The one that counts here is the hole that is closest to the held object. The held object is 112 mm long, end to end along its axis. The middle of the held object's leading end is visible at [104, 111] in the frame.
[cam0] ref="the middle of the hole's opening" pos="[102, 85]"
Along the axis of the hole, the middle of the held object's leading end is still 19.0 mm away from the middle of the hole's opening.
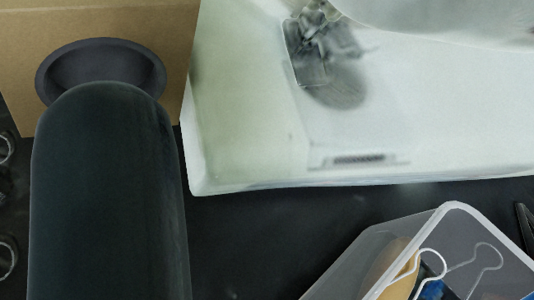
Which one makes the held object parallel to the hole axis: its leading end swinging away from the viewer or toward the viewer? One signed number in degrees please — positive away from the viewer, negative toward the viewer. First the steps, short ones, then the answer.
Leading end at [104, 111]
50 mm back along its center line: [106, 246]
If it were straight, that would be at [108, 246]
The difference has a component of 0.2 px away from the viewer
At about 0.98 px/mm, that's 0.2 / 0.98 = 0.2 mm
Its back end leans asin(0.2 / 50) = 0° that way
=> 0
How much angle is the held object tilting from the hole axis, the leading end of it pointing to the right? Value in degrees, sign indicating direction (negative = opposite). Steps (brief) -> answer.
Leading end at [104, 111]
50 mm back along its center line: [106, 246]
If it were straight, that would be at [108, 246]
The difference has a component of 1.8 px to the left
At about 3.34 px/mm, that's 1.8 / 3.34 = 0.5 mm
Its back end leans asin(0.5 / 50) = 1° that way, so its leading end points to the right
=> 1
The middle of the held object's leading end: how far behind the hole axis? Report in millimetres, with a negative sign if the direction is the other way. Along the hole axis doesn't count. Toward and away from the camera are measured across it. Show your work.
Leading end at [104, 111], hole at [102, 85]
Gap along the axis ≈ 19.0 mm
Pushed straight in, it lands at [103, 76]
Its miss has a component of 9.1 px toward the viewer
Scale that way ≈ 1.45 px/mm
Offset = 9.1 / 1.45 = 6.3 mm
=> -6.3
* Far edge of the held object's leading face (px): [105, 138]
